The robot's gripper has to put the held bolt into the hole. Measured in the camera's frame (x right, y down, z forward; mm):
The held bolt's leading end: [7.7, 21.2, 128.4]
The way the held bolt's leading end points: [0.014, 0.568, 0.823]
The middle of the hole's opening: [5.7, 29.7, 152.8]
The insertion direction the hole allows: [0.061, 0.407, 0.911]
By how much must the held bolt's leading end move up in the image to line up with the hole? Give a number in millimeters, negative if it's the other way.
2.2

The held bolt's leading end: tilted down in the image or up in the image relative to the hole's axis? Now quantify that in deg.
down, 10 degrees

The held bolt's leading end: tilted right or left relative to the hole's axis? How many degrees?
left, 3 degrees

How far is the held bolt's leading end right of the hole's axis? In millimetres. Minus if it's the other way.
3.6
